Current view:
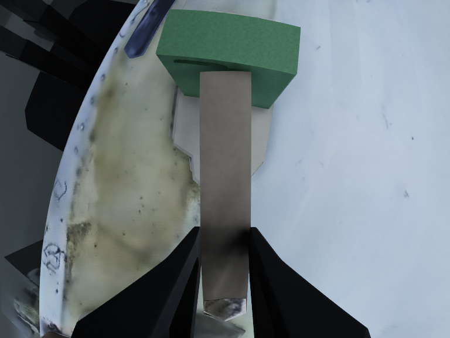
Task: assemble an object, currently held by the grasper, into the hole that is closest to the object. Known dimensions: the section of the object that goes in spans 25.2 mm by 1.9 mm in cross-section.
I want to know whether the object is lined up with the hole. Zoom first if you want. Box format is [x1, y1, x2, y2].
[150, 20, 380, 250]
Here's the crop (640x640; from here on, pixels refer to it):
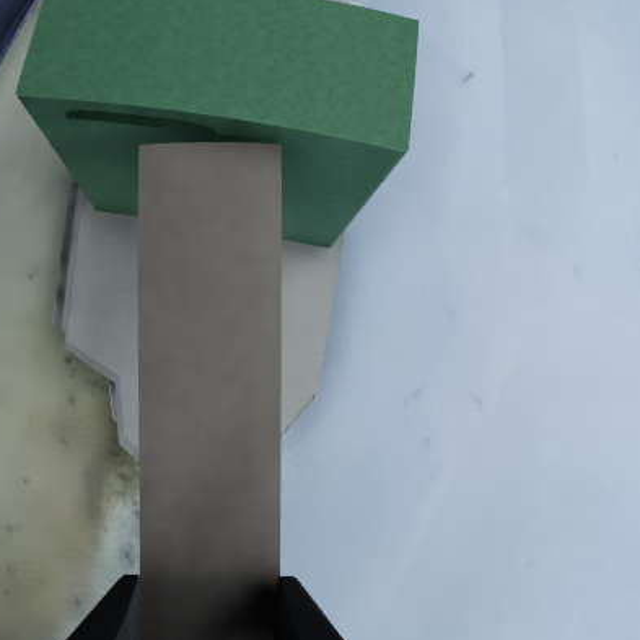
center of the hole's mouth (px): (137, 120)
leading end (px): (210, 144)
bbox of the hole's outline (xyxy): [63, 110, 214, 134]
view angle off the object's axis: 69 deg
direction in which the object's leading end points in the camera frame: [0.00, -1.00, -0.06]
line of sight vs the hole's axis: 68 deg
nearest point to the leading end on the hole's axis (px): (134, 134)
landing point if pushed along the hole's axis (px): (212, 129)
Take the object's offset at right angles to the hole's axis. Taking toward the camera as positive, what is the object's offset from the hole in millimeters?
2.2 mm
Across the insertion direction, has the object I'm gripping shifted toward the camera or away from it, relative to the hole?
It has shifted toward the camera.
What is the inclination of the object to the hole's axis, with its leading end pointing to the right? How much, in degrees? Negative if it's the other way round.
-10
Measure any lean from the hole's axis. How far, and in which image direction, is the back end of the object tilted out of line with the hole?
10° to the right
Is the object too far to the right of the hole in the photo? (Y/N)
Y
